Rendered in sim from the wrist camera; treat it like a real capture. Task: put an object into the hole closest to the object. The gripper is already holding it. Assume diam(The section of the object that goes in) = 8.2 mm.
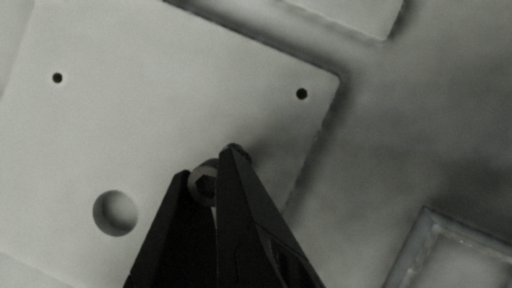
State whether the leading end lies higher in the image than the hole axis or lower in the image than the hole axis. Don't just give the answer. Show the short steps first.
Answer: Leading end at (240, 160), hole at (233, 156)
Gap along the axis ≈ 3.3 mm
Pushed straight in, it lands at (241, 159)
Its miss has a component of 2.8 px toward the bottom of the picture
Scale that way ≈ 2.85 px/mm
Offset = 2.8 / 2.85 = 1.0 mm
So: Lower
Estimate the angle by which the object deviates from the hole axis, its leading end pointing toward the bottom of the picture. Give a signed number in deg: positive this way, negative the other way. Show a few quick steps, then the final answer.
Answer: Leading end at (240, 160)
20 mm back along its center line: (217, 178)
If it were straight, that would be at (228, 170)
The difference has a component of 8.4 px toward the bottom of the picture
At about 3.26 px/mm, that's 8.4 / 3.26 = 2.6 mm
Its rear end leans asin(2.6 / 20) = 7° that way, so its leading end points toward the top of the picture
So: -7
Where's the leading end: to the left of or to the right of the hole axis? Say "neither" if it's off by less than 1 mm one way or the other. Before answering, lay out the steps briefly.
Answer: Leading end at (240, 160), hole at (233, 156)
Gap along the axis ≈ 3.3 mm
Pushed straight in, it lands at (241, 159)
Its miss has a component of 8.2 px to the right
Scale that way ≈ 2.84 px/mm
Offset = 8.2 / 2.84 = 2.9 mm
So: Right
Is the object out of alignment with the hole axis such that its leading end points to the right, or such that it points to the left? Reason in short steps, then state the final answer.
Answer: Leading end at (240, 160)
20 mm back along its center line: (217, 178)
If it were straight, that would be at (228, 170)
The difference has a component of 11.5 px to the left
At about 3.25 px/mm, that's 11.5 / 3.25 = 3.5 mm
Its rear end leans asin(3.5 / 20) = 10° that way, so its leading end points to the right
So: Right
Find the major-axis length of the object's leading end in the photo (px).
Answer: 24
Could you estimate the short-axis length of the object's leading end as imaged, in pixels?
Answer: 22
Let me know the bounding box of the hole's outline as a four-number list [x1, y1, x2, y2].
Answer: [221, 143, 246, 168]
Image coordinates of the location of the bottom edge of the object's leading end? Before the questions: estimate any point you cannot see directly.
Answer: (240, 172)
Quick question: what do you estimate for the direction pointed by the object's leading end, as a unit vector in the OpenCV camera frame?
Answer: [0.31, -0.24, 0.92]
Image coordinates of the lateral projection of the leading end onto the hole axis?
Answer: (231, 157)
